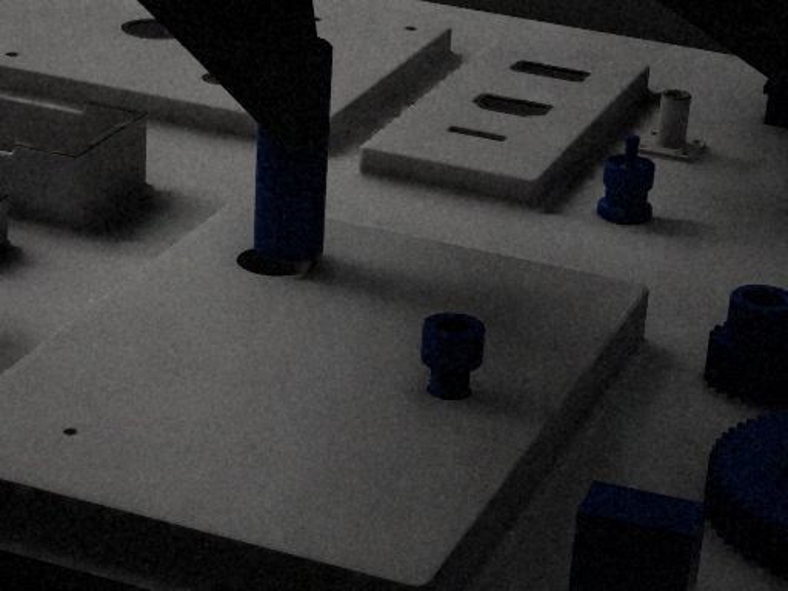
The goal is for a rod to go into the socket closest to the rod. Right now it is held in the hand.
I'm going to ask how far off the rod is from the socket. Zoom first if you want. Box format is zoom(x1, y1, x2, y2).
zoom(230, 110, 410, 290)
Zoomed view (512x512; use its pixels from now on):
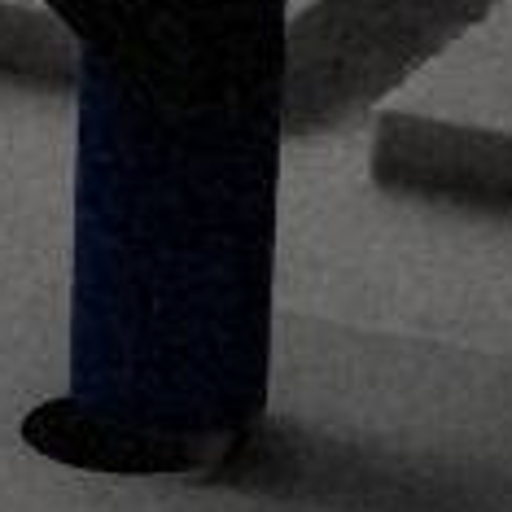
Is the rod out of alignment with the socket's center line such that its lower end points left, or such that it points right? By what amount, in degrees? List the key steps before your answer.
Lower end at [167, 398]
20 mm back along its center line: [177, 166]
If it were straight, that would be at [180, 165]
The difference has a component of 2.8 px left
At about 12.64 px/mm, that's 2.8 / 12.64 = 0.2 mm
Its back end leans asin(0.2 / 20) = 1° that way, so its lower end points right
=> Right, 1 degree
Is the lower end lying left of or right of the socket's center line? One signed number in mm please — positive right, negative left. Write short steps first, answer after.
Lower end at [167, 398], socket at [127, 431]
Gap along the axis ≈ 2.7 mm
Pushed straight in, it lands at [166, 429]
Its miss has a component of 39.0 px right
Scale that way ≈ 12.42 px/mm
Offset = 39.0 / 12.42 = 3.1 mm
=> 3.1
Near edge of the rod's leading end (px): [166, 438]
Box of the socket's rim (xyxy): [22, 391, 231, 472]
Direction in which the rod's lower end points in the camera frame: [-0.06, 0.91, 0.41]
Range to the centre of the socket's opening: 51.7 cm
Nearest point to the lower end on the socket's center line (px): [128, 400]
